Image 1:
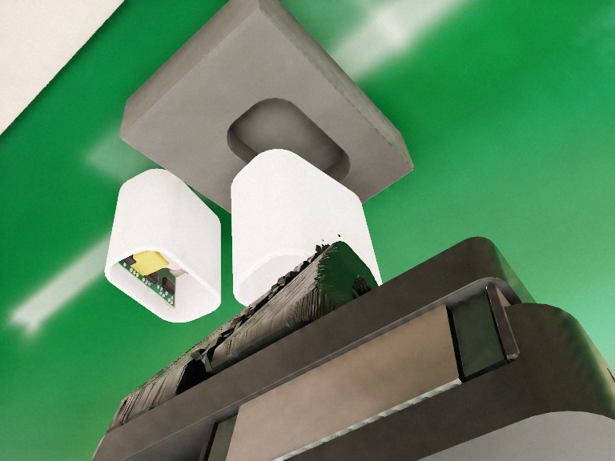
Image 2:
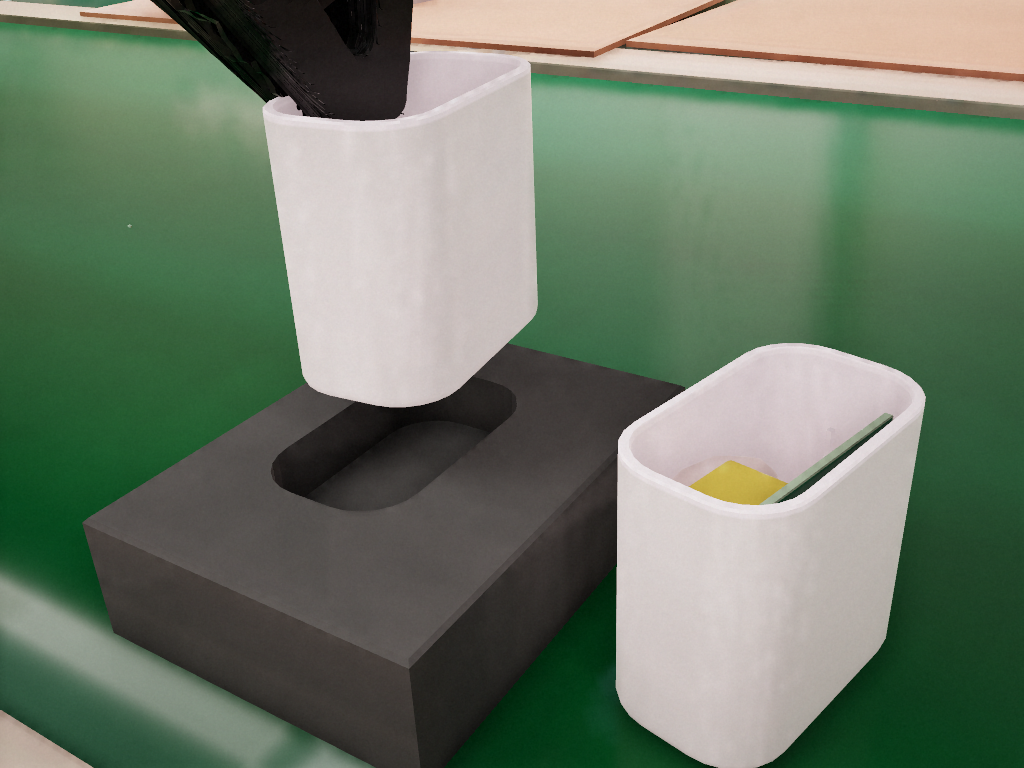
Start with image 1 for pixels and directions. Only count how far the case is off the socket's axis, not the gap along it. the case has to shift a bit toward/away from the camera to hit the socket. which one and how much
toward, 6 mm
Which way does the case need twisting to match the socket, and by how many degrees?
Clockwise, 7°
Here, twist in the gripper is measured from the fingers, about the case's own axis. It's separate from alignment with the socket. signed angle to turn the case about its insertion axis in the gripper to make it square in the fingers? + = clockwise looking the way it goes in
+8°
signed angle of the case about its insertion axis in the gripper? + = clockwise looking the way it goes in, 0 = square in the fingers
-8°
